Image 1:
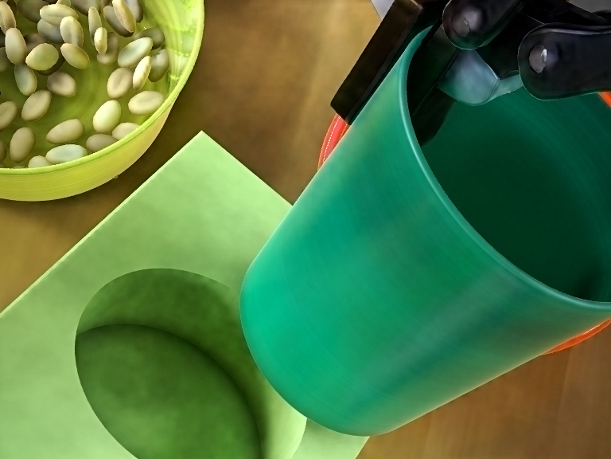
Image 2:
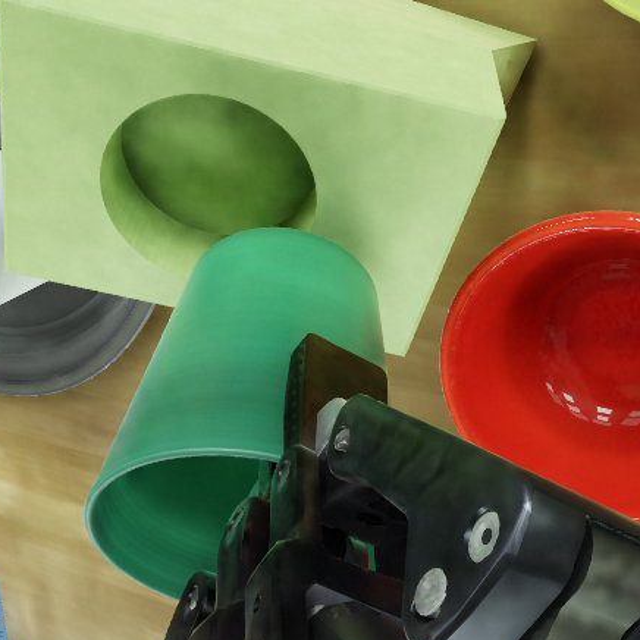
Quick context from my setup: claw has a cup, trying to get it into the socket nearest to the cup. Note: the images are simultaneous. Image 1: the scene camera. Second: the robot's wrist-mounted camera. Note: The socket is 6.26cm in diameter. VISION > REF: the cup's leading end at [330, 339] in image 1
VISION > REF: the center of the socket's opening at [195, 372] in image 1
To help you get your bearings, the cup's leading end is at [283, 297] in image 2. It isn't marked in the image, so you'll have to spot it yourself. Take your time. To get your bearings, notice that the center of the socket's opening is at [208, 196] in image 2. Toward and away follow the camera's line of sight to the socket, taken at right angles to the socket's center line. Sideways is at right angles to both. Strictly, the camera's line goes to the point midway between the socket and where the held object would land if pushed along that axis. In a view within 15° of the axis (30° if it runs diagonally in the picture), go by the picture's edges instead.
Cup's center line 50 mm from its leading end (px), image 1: [449, 236]
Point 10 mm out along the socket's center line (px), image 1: [212, 351]
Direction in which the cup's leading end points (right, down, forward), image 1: [-0.54, 0.53, 0.66]
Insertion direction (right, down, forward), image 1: [-0.47, 0.59, 0.66]
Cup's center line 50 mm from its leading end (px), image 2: [262, 432]
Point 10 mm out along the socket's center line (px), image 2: [202, 216]
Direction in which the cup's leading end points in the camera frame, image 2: [0.10, -0.74, 0.66]
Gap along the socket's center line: 11.9 mm
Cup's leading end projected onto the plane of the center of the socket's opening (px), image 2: [286, 272]
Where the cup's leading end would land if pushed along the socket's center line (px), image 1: [308, 363]
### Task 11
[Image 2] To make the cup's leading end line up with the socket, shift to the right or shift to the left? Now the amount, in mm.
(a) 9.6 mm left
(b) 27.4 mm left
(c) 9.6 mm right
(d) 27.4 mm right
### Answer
b
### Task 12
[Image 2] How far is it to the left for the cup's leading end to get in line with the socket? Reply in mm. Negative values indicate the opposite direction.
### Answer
27.4
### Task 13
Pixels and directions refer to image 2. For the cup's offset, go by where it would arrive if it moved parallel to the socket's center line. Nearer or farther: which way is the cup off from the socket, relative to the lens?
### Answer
Farther
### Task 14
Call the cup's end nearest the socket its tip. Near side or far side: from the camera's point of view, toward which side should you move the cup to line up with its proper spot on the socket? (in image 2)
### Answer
Near side
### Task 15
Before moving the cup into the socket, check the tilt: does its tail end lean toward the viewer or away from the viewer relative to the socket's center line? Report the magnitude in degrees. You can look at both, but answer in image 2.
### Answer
Away, 5 deg
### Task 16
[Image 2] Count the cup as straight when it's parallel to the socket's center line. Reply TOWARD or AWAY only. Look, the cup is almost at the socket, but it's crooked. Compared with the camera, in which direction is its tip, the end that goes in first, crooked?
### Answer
TOWARD
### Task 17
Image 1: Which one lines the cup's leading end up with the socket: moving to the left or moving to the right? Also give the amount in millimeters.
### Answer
Left, 20.3 mm
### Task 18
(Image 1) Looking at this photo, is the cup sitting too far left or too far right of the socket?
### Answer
It's sitting too far right.
